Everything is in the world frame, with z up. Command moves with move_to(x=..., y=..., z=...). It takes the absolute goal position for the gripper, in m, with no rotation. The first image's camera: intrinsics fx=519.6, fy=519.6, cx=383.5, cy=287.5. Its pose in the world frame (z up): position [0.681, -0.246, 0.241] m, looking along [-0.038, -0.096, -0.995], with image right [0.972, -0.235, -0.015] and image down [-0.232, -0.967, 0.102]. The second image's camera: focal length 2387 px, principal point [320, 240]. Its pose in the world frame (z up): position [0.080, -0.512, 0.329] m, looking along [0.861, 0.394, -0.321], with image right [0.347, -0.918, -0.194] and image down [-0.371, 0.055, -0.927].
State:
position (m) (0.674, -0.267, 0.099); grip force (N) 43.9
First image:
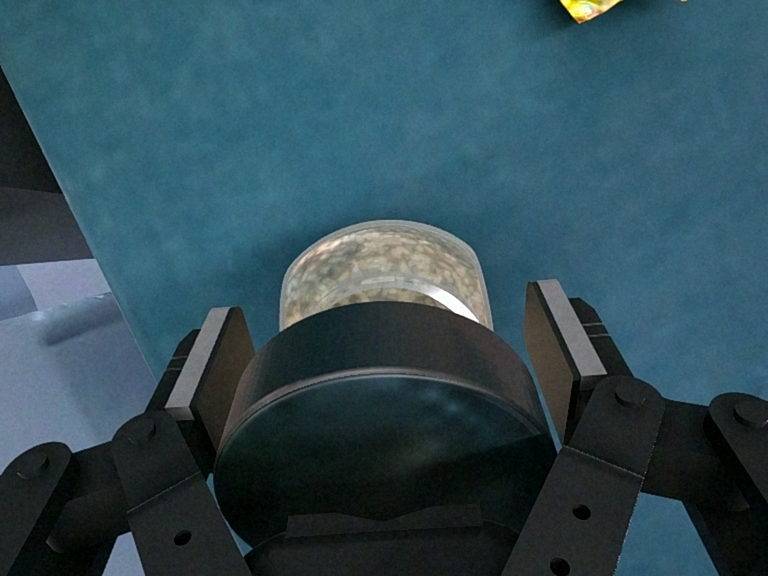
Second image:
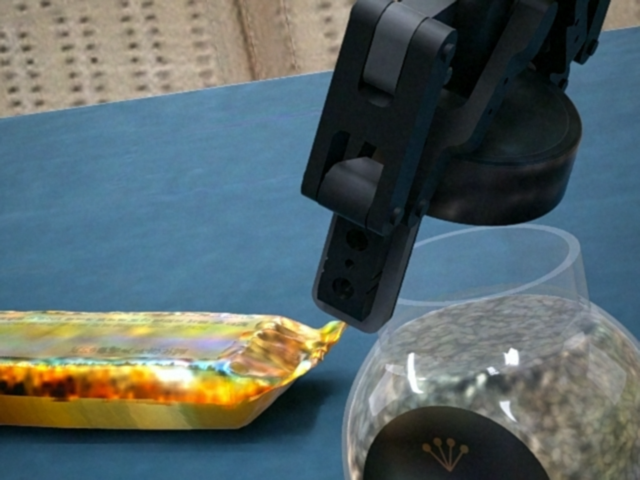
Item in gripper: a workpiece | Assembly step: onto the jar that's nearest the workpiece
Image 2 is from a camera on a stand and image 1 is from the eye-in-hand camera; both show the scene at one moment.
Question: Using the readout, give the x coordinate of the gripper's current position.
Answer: 0.674 m
